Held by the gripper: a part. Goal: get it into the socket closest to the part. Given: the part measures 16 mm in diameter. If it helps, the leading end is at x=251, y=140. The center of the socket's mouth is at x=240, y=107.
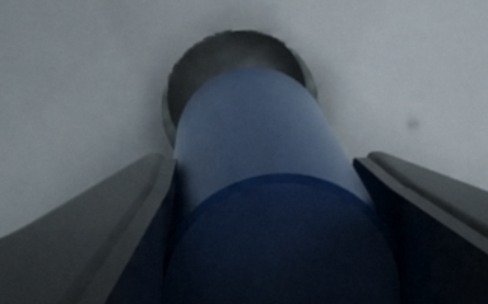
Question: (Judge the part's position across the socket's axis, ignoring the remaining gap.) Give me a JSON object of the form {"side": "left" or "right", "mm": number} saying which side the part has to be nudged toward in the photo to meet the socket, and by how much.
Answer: {"side": "left", "mm": 1.1}

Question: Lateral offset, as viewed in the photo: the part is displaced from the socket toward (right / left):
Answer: Right

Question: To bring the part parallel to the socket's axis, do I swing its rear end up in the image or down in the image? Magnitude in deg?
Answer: 4° up

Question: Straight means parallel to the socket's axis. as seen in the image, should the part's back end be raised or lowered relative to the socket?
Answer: it should be raised.

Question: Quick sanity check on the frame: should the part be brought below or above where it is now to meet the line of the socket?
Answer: Above

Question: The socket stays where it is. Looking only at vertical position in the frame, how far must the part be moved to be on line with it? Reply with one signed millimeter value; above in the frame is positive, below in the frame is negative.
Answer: +3.2 mm

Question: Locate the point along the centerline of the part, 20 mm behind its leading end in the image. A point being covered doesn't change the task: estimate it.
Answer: x=260, y=185

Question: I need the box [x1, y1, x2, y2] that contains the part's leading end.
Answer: [176, 66, 326, 213]

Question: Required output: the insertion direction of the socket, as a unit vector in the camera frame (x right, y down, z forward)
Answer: [-0.08, -0.03, 1.00]

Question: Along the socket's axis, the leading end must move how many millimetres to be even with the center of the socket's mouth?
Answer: Unclear when looking along the axis: probably 0 to 7 mm. A side view would settle it.

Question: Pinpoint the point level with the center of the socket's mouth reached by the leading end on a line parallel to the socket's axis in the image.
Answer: x=250, y=136
